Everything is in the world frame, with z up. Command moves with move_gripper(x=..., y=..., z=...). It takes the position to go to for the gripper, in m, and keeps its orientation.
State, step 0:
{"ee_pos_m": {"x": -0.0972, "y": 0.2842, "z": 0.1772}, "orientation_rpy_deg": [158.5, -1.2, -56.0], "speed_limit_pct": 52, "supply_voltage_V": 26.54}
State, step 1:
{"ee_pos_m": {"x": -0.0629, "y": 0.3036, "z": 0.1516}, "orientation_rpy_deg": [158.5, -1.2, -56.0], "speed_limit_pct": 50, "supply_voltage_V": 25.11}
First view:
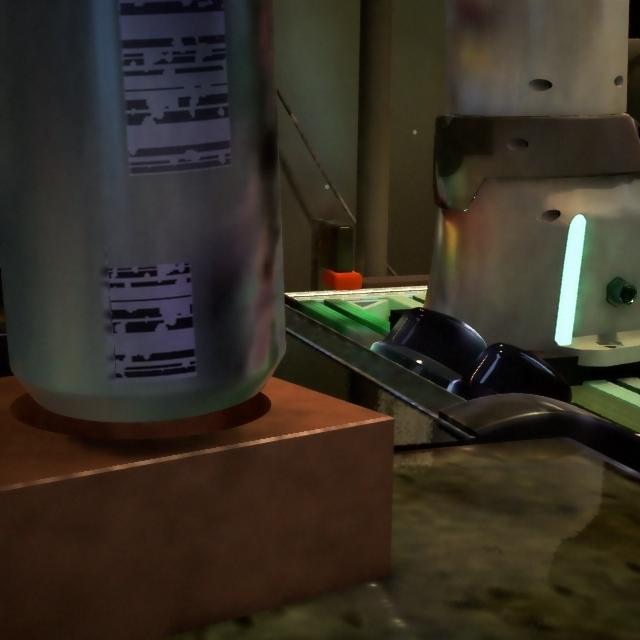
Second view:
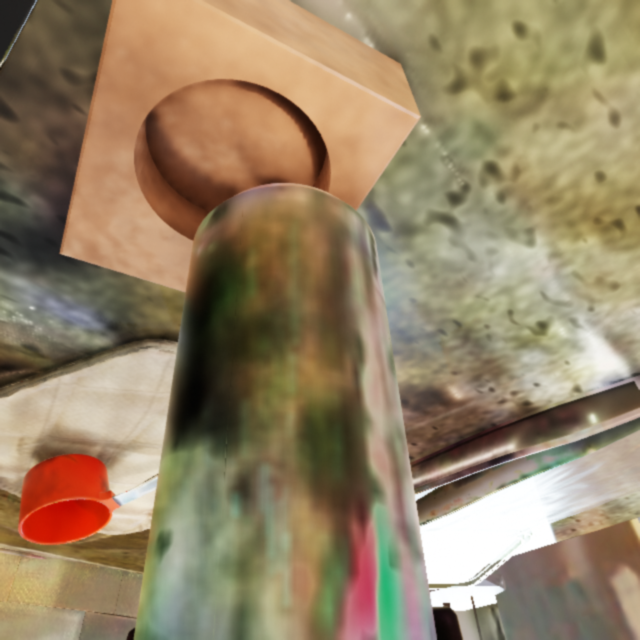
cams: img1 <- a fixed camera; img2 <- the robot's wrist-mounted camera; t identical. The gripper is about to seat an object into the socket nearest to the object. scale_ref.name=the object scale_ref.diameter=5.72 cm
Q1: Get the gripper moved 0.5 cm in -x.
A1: move_gripper(x=-0.0679, y=0.3036, z=0.1516)

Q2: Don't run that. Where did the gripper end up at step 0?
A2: {"x": -0.0972, "y": 0.2842, "z": 0.1772}

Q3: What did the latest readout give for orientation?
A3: [158.5, -1.2, -56.0]
